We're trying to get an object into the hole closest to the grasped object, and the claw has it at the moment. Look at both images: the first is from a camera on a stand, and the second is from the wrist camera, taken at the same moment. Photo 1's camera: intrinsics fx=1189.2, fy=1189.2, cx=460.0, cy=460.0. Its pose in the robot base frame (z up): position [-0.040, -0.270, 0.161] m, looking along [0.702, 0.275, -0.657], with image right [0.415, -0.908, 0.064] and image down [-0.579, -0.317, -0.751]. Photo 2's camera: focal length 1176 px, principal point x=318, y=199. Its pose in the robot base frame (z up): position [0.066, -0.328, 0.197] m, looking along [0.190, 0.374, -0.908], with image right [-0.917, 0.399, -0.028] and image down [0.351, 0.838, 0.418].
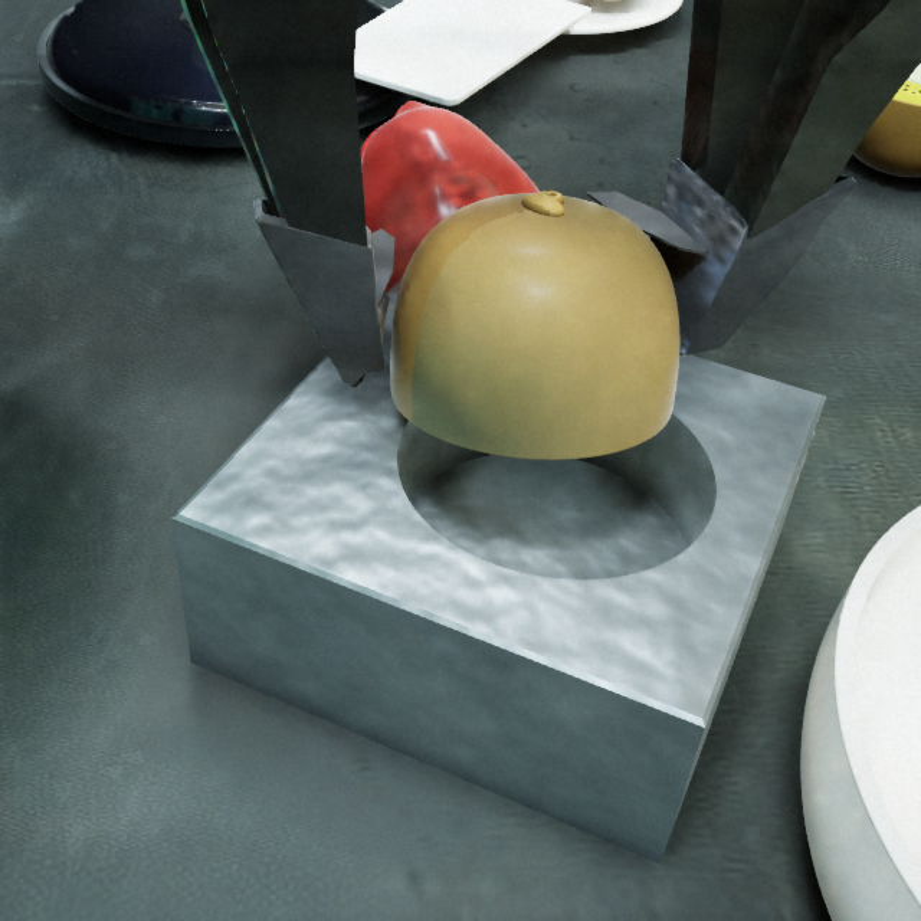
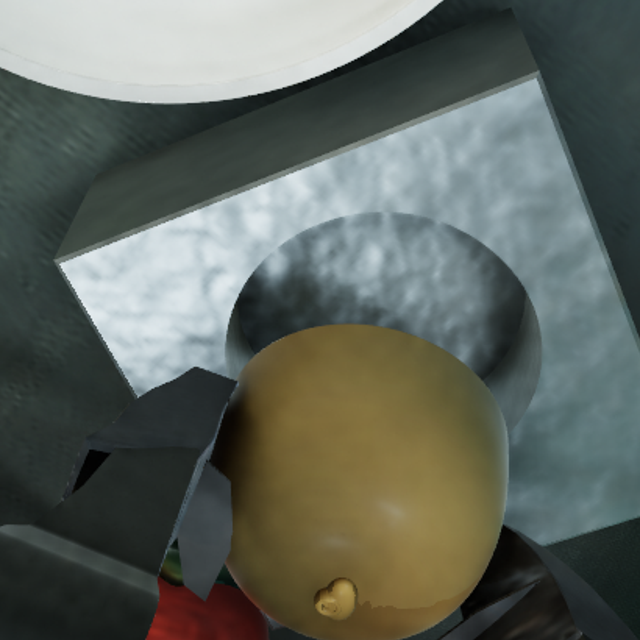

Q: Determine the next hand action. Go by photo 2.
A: Tilt the object's rear end 6° right and 10° to the near side, pivoting on its leading end. Move the object 3.2 mm right and 9.7 mm to the near side. Then guide it straight in.
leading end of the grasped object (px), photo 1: x=532, y=394
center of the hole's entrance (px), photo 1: x=557, y=462
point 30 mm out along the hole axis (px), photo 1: x=582, y=308
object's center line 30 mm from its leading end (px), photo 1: x=544, y=218
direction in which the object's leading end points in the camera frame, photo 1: [-0.03, 0.87, 0.50]
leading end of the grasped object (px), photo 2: x=362, y=431
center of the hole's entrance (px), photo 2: x=380, y=357
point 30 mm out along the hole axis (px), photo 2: x=384, y=474
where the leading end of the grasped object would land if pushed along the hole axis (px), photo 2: x=361, y=407
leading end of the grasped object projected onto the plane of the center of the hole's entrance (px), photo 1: x=528, y=425
